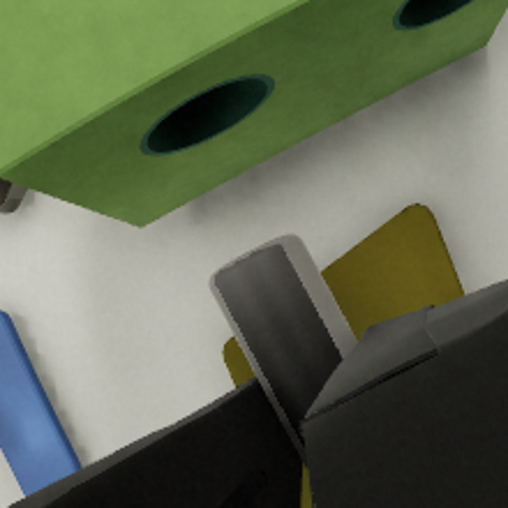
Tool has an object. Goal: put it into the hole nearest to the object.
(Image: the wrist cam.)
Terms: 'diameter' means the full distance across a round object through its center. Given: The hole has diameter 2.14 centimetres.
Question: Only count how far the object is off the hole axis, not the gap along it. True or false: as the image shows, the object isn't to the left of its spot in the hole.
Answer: False
